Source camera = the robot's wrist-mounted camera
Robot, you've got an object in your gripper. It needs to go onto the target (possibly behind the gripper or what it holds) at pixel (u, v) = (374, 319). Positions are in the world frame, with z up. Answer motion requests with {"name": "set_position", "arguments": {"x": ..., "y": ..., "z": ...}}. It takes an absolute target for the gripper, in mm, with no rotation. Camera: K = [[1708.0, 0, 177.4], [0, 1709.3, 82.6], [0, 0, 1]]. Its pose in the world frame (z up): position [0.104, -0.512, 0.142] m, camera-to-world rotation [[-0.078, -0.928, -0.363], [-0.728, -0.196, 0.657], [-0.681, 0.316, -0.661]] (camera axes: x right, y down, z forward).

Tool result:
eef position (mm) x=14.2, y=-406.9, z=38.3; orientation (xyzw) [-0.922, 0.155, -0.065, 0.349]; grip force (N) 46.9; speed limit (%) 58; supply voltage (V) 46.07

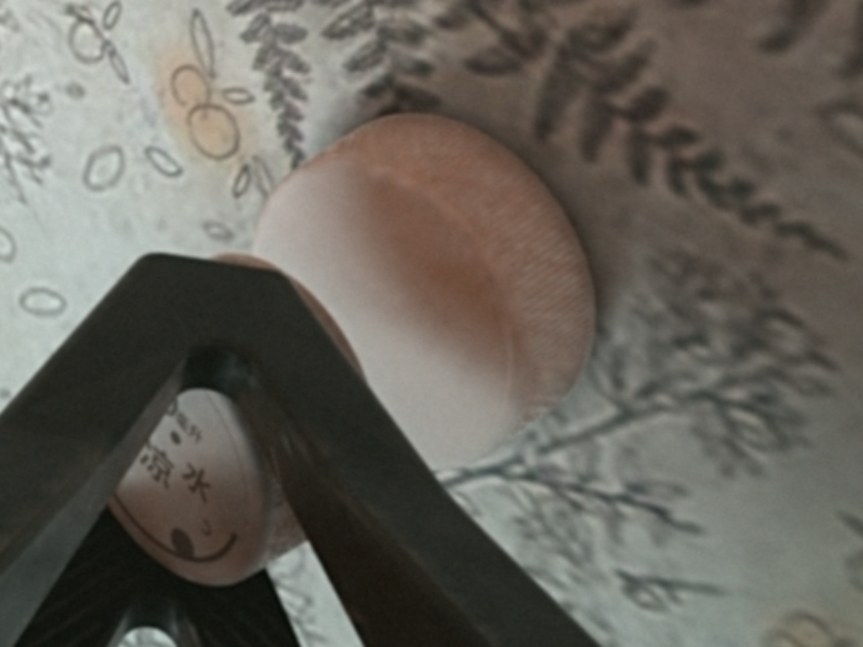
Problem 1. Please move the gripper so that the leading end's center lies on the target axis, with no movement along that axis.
{"name": "set_position", "arguments": {"x": 9.5, "y": -402.0, "z": 38.3}}

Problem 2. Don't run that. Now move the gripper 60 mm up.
{"name": "set_position", "arguments": {"x": 14.2, "y": -406.9, "z": 98.3}}

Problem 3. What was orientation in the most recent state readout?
[-0.922, 0.155, -0.065, 0.349]
